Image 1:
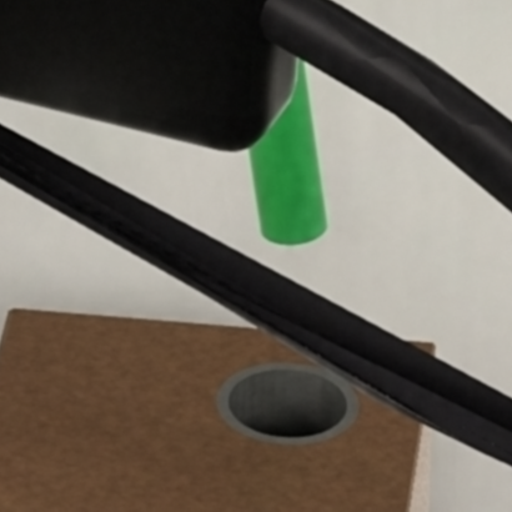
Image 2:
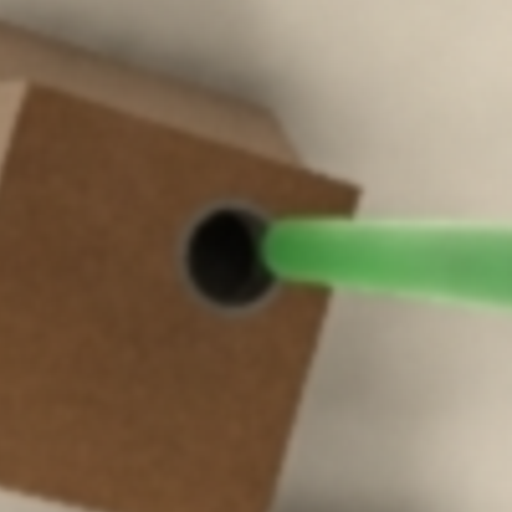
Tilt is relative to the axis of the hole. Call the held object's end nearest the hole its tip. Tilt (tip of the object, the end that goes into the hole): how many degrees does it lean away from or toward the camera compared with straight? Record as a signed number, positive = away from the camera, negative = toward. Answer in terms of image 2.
7°
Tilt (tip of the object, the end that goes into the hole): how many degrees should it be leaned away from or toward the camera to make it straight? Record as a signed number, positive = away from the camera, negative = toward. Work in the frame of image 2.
-7°
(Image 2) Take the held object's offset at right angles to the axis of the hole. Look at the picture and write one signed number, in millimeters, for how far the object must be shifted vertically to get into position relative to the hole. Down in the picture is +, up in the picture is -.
+2.2 mm
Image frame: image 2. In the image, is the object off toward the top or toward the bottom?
Top
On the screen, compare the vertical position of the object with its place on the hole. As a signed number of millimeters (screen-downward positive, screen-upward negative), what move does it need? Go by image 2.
+2.2 mm
